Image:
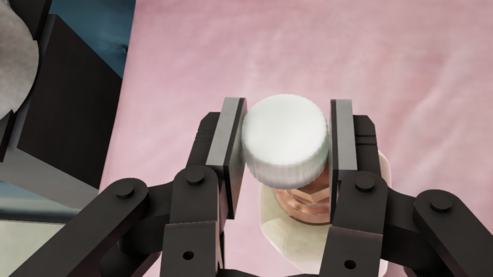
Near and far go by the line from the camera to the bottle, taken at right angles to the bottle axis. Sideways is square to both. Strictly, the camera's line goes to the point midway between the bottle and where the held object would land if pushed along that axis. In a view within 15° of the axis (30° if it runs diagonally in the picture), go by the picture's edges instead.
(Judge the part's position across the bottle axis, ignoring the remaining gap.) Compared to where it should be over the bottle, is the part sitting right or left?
left
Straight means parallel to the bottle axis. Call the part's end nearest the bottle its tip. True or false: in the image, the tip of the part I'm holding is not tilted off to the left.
False
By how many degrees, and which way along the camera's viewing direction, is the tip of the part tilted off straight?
9° toward the camera
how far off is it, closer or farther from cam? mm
farther, 3.1 mm
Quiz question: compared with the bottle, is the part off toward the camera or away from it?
Away from it
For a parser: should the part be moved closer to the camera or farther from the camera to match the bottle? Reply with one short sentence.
It should be moved closer to the camera.
